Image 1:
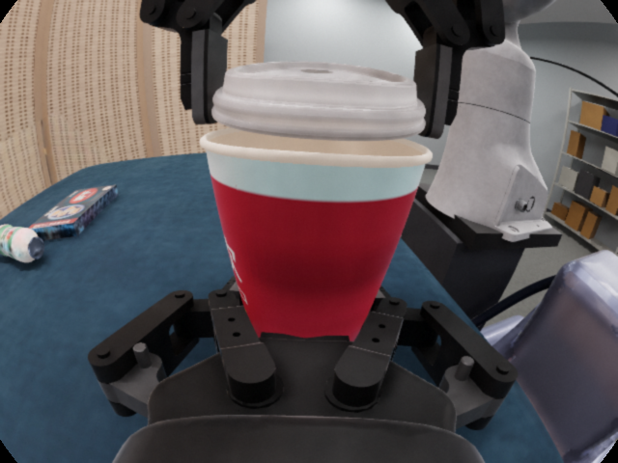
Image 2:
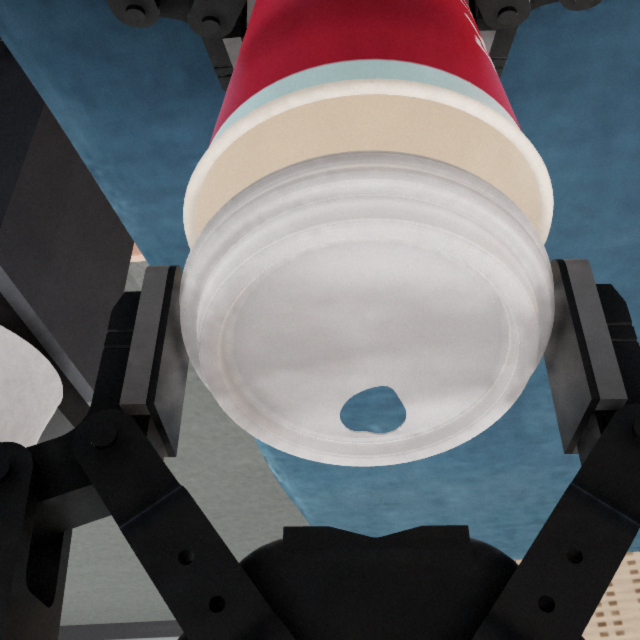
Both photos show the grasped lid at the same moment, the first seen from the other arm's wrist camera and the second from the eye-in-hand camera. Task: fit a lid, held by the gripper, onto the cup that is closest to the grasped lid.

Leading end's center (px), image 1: [319, 103]
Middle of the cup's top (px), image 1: [316, 132]
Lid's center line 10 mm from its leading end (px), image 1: [320, 79]
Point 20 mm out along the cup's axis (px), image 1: [320, 76]
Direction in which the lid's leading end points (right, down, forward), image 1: [-0.04, 0.75, 0.66]
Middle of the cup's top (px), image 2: [366, 238]
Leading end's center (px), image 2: [364, 317]
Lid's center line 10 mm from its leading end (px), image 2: [366, 347]
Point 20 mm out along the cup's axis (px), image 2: [369, 312]
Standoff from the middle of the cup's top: 0.011 m
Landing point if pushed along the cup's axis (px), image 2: [363, 280]
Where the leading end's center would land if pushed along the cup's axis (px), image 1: [317, 129]
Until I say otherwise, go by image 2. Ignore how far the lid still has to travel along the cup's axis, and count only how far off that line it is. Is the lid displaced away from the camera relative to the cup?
Yes
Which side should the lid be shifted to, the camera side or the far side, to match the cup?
The camera side, 14 mm.
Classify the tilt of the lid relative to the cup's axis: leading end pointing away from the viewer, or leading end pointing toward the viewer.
Away
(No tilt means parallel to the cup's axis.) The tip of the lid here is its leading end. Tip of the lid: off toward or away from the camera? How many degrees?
Away, 13°
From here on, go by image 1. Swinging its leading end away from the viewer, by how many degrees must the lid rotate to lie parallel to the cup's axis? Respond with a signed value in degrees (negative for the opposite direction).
-13
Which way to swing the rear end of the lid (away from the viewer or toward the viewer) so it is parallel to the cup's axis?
Away
